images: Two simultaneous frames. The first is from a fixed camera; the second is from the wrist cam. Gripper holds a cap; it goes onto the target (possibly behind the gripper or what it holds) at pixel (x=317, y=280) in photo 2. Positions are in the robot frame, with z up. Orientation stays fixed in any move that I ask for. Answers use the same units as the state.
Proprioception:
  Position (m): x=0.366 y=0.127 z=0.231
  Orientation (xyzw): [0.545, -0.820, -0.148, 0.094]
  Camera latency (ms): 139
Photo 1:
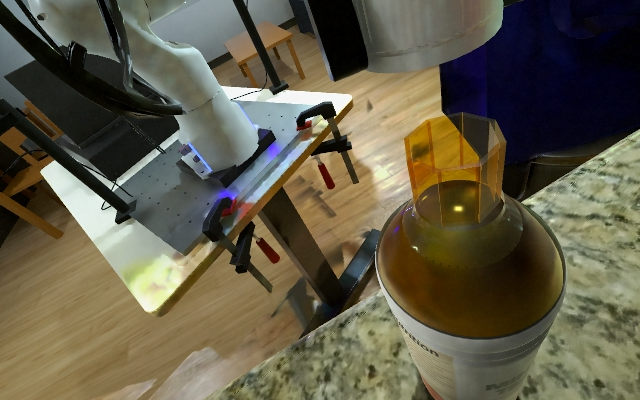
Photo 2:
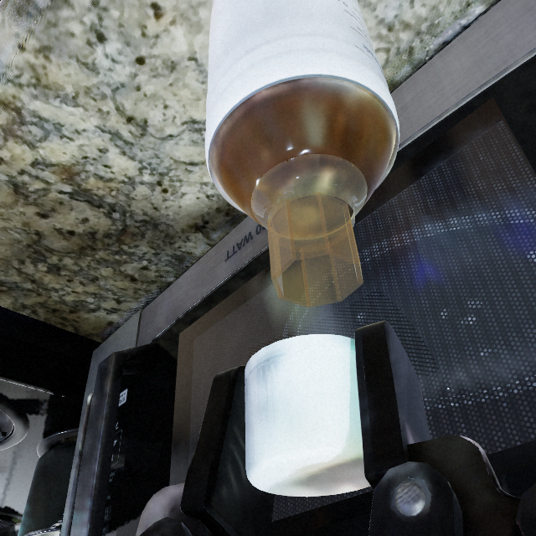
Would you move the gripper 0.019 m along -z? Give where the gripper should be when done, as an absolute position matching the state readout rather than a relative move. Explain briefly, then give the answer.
Now at x=0.366 y=0.127 z=0.231
Move by x=0.000 y=0.000 z=-0.019
x: 0.366 + 0.000 = 0.366
y: 0.127 + 0.000 = 0.127
z: 0.231 - 0.019 = 0.212
So: x=0.366 y=0.127 z=0.212
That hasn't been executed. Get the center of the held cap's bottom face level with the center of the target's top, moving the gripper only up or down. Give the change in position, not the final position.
x=0.000 y=0.000 z=-0.027
